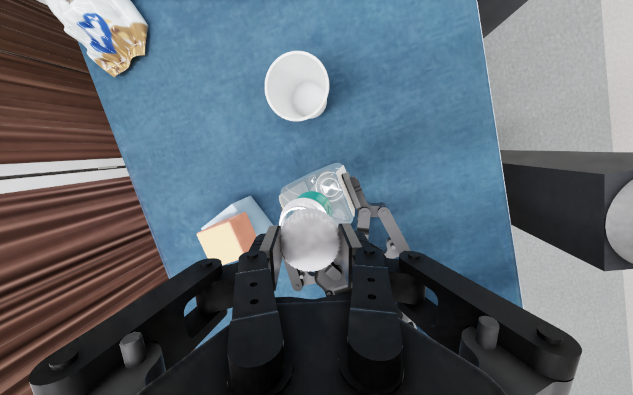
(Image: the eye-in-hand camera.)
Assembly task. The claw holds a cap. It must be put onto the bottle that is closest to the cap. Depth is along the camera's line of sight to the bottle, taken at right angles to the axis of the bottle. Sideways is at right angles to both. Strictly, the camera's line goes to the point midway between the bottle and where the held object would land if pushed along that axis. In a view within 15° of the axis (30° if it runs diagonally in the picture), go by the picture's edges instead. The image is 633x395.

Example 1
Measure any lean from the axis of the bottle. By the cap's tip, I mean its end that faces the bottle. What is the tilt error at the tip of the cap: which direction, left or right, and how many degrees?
Left, 10°
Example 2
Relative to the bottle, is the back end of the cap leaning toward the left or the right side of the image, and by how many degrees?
Toward the right side, 10 degrees
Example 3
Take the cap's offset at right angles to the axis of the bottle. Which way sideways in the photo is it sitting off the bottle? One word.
right
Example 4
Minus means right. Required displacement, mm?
8.4 mm
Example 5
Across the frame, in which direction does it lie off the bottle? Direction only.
right
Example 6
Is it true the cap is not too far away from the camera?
Yes
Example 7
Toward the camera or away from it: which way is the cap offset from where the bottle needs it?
Toward
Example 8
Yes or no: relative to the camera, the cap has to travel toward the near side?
No
